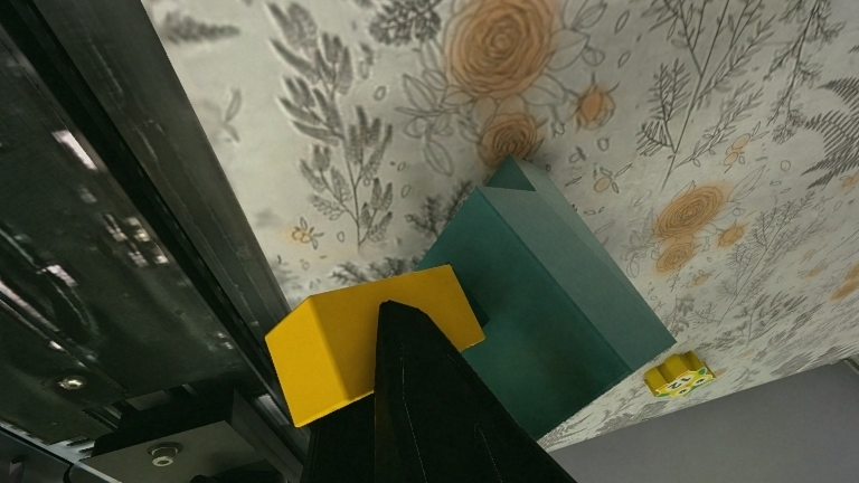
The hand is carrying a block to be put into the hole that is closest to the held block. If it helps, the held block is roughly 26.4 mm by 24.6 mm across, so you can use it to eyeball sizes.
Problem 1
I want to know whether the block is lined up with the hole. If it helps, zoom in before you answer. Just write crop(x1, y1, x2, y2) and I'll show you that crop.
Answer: crop(200, 33, 650, 483)
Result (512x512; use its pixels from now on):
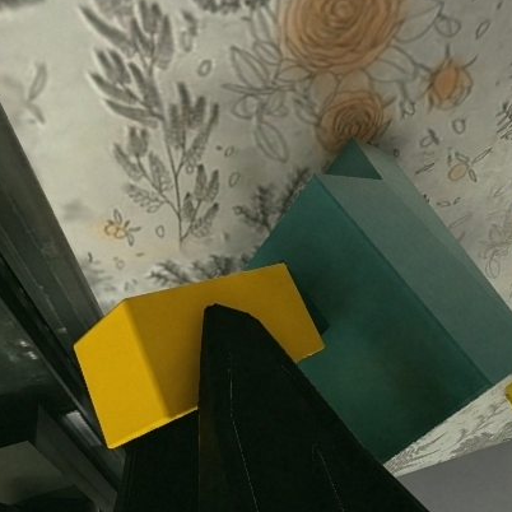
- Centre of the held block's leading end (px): (274, 322)
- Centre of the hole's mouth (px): (281, 319)
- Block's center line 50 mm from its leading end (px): (114, 378)
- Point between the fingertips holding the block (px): (227, 346)
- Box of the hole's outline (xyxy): [239, 258, 330, 378]
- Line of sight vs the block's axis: 44 degrees
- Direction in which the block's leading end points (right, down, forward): [0.67, -0.10, 0.73]
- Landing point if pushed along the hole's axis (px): (304, 315)
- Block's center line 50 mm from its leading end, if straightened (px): (109, 359)

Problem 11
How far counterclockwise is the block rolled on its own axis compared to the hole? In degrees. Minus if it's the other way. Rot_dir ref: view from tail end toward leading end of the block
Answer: -15

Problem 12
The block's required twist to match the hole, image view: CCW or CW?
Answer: CCW

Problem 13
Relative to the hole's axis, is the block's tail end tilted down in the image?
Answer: Yes

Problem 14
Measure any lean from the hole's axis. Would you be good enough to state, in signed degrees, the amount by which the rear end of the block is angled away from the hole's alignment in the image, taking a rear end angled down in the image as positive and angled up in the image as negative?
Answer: +4°

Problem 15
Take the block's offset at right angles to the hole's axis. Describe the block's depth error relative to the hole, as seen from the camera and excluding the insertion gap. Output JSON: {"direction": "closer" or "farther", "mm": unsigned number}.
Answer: {"direction": "closer", "mm": 9.8}

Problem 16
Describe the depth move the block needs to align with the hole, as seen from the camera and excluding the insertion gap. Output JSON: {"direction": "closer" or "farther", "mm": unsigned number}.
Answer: {"direction": "farther", "mm": 9.8}

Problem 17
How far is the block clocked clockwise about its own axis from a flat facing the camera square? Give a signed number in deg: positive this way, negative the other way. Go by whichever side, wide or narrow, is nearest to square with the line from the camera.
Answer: -8
